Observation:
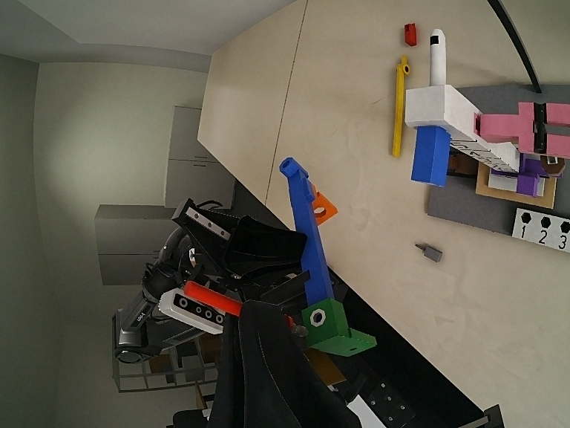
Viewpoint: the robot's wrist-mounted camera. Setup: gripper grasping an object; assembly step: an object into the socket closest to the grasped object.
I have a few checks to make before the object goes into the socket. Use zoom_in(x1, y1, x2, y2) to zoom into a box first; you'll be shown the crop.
zoom_in(260, 280, 360, 380)
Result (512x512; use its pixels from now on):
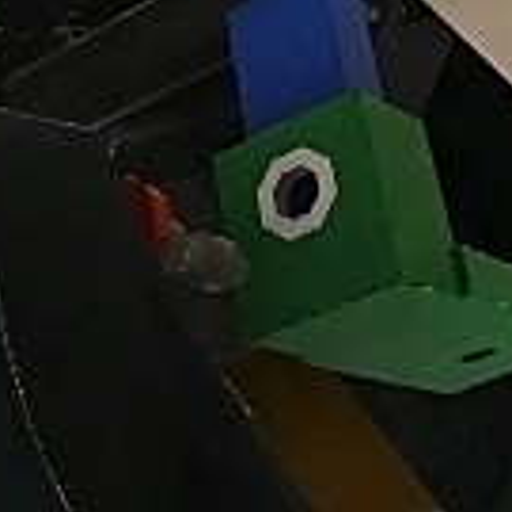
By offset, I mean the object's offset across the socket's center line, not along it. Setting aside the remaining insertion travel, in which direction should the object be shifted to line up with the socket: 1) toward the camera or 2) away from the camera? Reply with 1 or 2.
2
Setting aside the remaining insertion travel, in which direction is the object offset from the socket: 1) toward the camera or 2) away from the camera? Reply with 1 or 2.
1
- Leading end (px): (238, 271)
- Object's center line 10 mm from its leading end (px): (182, 253)
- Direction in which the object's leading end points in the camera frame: [0.65, 0.50, 0.57]
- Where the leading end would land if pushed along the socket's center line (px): (293, 288)
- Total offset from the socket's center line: 12 mm
